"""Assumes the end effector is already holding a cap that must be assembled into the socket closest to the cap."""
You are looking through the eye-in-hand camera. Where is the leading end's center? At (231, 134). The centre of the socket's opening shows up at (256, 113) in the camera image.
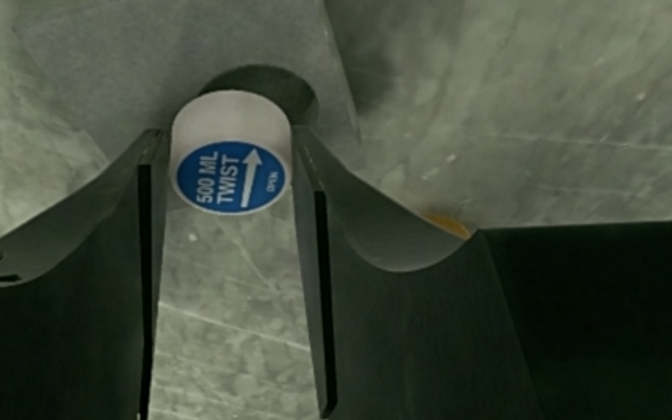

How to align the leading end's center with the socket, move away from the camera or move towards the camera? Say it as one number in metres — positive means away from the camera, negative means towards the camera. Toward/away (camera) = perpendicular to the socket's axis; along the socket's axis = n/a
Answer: -0.0051
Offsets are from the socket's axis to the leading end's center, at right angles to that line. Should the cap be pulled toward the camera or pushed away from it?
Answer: pulled
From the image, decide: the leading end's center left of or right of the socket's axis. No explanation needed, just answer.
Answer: left
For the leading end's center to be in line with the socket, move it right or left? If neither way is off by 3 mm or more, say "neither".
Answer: right
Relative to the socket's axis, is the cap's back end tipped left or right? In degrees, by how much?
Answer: right, 1 degree
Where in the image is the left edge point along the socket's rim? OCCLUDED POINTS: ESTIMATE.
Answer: (194, 112)
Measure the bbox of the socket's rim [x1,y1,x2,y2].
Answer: [194, 64, 319, 155]
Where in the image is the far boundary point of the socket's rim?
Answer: (255, 155)
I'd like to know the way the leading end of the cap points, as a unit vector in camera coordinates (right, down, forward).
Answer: [-0.02, -0.68, 0.74]
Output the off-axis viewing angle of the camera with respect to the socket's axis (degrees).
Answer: 43 degrees
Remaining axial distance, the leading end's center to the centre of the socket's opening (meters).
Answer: 0.0026 m
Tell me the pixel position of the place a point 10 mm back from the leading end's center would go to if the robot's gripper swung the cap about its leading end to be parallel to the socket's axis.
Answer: (230, 164)
